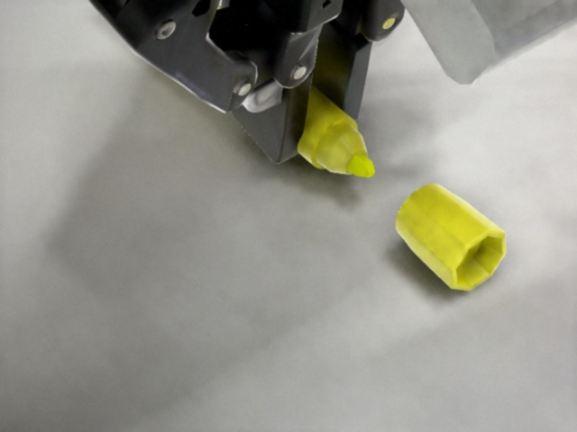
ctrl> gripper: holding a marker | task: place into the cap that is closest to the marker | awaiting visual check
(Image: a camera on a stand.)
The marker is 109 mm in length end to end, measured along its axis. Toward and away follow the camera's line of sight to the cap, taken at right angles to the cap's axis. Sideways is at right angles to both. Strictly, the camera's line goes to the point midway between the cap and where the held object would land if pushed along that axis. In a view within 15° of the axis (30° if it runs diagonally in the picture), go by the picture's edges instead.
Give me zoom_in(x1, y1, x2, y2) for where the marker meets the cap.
zoom_in(250, 110, 450, 310)
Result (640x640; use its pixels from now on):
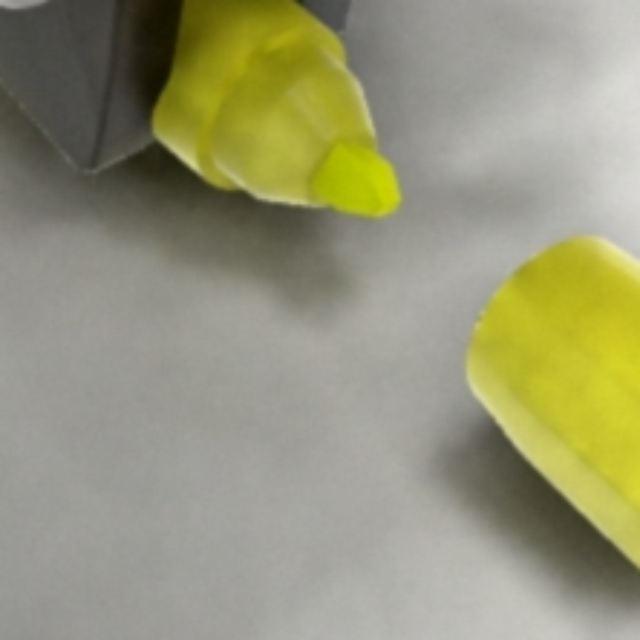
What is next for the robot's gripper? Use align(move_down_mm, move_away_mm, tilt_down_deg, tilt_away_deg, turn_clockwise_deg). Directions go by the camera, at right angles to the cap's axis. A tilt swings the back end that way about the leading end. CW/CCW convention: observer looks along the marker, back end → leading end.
align(-1.6, 1.1, -1, 2, 0)
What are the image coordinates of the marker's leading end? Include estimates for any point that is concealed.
[392, 214]
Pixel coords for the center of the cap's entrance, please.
[543, 319]
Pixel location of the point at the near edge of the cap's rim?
[505, 286]
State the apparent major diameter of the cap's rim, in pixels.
184 px
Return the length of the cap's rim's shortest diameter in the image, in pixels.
98 px
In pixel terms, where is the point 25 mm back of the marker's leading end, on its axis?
[199, 48]
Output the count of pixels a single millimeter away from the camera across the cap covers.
6.7
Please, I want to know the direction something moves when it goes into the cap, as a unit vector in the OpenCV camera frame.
[0.60, 0.56, -0.57]
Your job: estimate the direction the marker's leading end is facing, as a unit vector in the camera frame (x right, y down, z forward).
[0.62, 0.56, -0.55]
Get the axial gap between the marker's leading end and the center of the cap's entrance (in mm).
16.7 mm
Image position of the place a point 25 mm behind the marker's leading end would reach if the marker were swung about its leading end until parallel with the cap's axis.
[205, 49]
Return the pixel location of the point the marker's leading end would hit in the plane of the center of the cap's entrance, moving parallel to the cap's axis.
[524, 329]
